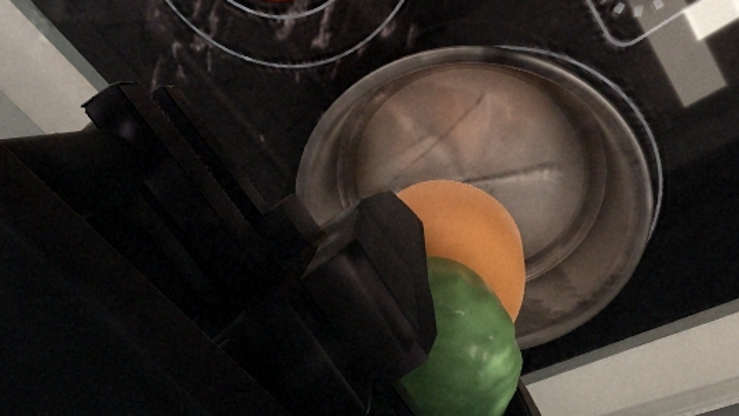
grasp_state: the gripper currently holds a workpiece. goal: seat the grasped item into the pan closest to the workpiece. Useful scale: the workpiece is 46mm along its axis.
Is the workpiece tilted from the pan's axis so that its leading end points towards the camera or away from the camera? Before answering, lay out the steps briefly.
If it were straight, the workpiece would be seen about 35° from end-on
It's seen about 28° from end-on
Its back end leans 35 - 28 = 7° towards the camera, so its leading end points away from the camera
=> Away
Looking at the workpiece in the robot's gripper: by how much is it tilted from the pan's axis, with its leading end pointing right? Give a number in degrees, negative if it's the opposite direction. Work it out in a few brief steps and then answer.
Leading end at (445, 249)
30 mm back along its center line: (428, 324)
If it were straight, that would be at (436, 342)
The difference has a component of 9.0 px left
At about 5.33 px/mm, that's 9.0 / 5.33 = 1.7 mm
Its back end leans asin(1.7 / 30) = 3° that way, so its leading end points right
=> 3
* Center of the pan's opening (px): (465, 226)
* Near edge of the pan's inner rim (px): (477, 61)
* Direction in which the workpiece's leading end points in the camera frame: [0.20, -0.29, 0.94]
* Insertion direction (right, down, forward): [0.14, -0.42, 0.90]
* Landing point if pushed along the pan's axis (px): (447, 223)
